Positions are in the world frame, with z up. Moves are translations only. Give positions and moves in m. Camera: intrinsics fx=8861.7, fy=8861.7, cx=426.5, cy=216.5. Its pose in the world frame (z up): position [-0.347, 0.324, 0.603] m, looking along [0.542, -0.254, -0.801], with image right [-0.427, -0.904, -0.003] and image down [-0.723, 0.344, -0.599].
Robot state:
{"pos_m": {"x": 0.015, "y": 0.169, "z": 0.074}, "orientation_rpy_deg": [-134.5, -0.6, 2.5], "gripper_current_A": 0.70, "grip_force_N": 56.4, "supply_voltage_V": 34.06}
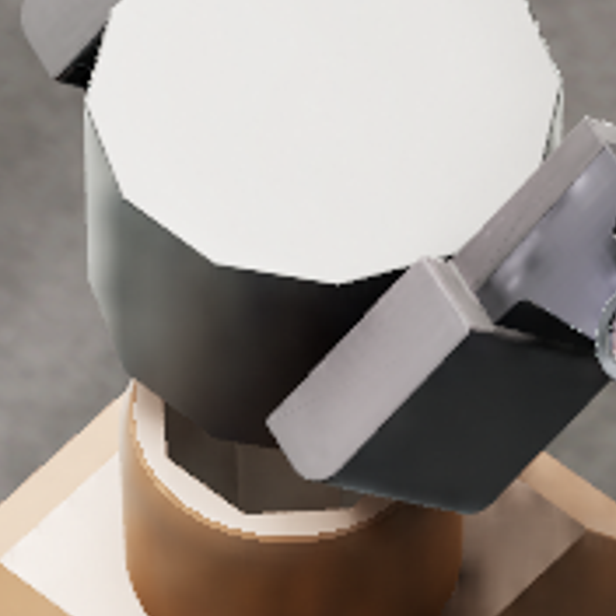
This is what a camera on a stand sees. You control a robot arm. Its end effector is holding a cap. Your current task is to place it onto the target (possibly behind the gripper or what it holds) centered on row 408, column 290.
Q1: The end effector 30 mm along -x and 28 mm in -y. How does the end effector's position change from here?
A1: {"x": -0.030, "y": -0.028, "z": 0.000}

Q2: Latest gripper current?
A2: 0.70 A
